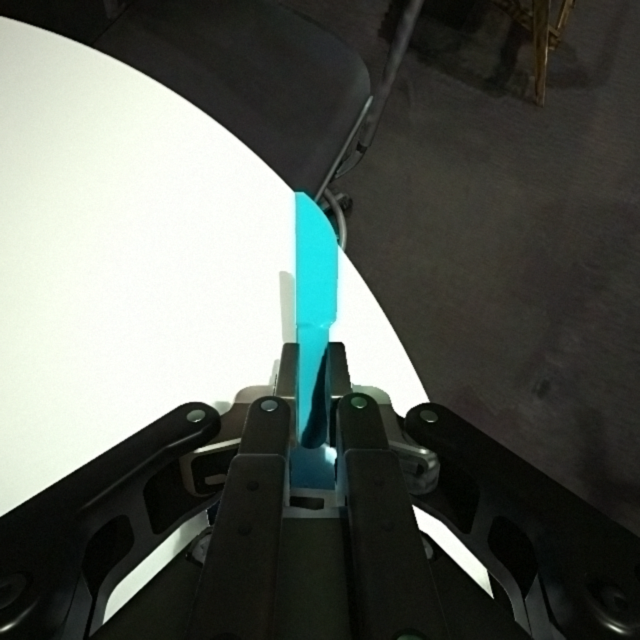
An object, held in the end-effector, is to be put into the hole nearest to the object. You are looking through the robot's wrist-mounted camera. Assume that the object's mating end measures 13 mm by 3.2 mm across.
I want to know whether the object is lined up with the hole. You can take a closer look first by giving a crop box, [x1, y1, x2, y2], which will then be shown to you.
[260, 330, 470, 540]
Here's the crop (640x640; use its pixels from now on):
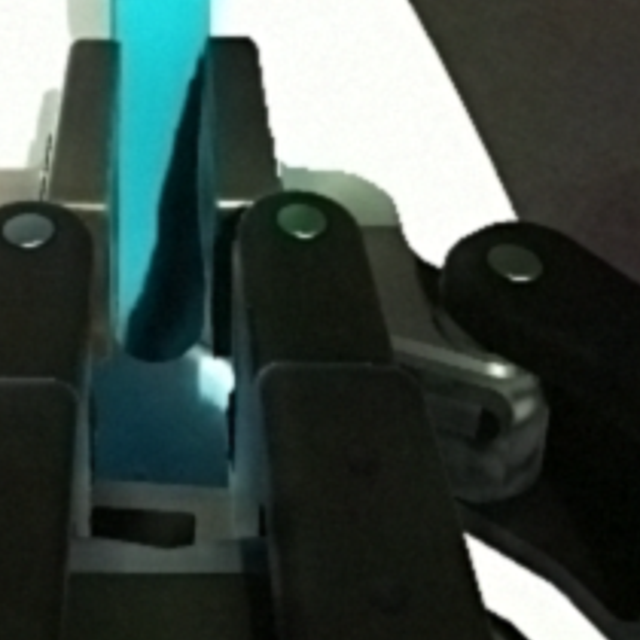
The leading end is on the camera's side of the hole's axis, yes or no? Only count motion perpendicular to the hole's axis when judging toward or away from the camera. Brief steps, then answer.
Leading end at (157, 358), hole at (130, 533)
Gap along the axis ≈ 27.1 mm
Pushed straight in, it lands at (157, 507)
Its miss has a component of 25.4 px away from the camera
Scale that way ≈ 5.48 px/mm
Offset = 25.4 / 5.48 = 4.6 mm
=> No
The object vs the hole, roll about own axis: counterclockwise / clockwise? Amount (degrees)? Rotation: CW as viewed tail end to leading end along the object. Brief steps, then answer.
Across its leading end, its midline runs from (128, 359) to (186, 356)
Matched to the hole, that would run from (128, 356) to (187, 359)
So it's rolled about 11° counterclockwise
=> Counterclockwise, 11 degrees
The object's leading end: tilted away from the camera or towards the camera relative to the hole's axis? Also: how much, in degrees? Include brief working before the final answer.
If it were straight, the object would be seen about 51° from end-on
It's seen about 55° from end-on
Its tail end leans 55 - 51 = 4° away from the camera, so its leading end points towards the camera
=> Towards, 4 degrees
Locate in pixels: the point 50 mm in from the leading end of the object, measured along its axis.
(160, 22)
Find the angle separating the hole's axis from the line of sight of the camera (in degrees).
43 degrees
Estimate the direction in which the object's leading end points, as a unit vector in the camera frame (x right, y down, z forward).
[-0.01, 0.97, 0.26]
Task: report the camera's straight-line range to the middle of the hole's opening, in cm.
17.7 cm
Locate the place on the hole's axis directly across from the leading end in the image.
(129, 381)
